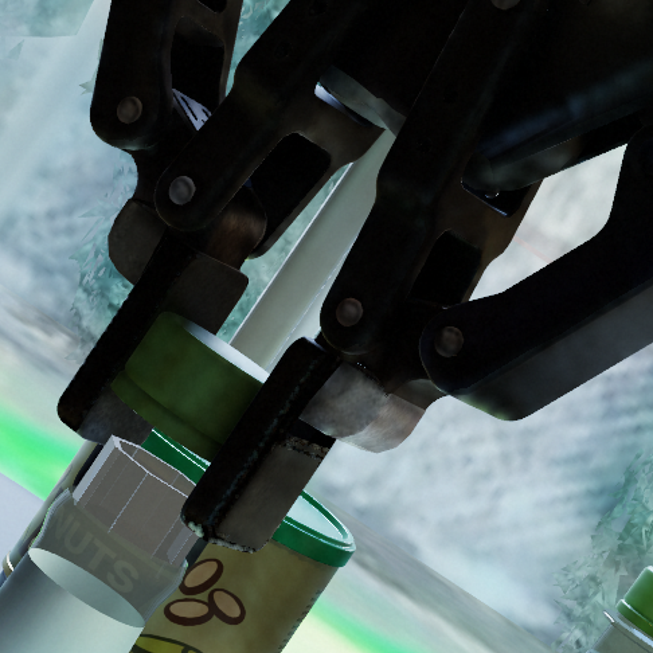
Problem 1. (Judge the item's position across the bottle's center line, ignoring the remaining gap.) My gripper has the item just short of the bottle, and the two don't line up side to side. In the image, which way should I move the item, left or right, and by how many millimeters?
Right, 2.1 mm
